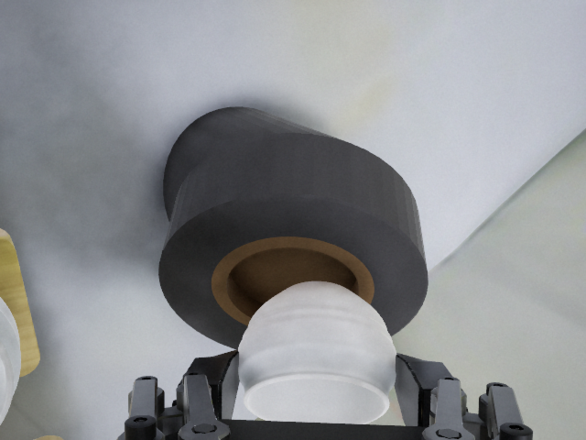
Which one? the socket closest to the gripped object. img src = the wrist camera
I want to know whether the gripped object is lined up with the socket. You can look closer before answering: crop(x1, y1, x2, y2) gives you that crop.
crop(140, 130, 450, 440)
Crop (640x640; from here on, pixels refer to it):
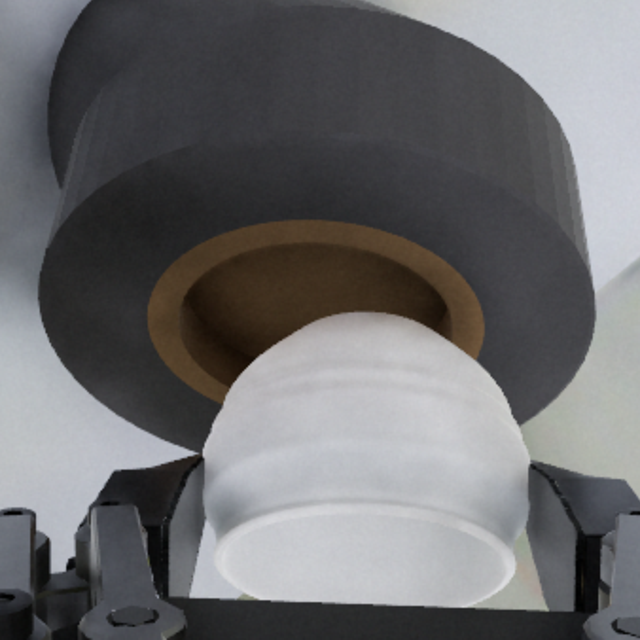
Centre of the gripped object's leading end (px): (367, 351)
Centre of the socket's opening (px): (315, 332)
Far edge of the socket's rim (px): (314, 409)
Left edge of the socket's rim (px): (178, 327)
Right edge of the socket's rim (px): (452, 337)
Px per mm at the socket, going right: 4.9
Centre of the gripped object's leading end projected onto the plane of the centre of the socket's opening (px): (367, 332)
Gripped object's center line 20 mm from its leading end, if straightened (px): (365, 437)
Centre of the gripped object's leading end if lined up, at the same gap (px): (314, 350)

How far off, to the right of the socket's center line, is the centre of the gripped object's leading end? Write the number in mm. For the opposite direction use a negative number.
11

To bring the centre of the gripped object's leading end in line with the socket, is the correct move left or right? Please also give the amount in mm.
Left, 11 mm

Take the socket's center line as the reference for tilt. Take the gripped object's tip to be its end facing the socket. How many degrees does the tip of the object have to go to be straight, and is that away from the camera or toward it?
5.7°, away from the camera

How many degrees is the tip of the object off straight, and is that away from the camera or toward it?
5.7°, toward the camera

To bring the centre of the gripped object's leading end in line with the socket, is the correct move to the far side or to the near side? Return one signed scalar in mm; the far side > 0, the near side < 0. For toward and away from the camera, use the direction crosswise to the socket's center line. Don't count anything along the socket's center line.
1
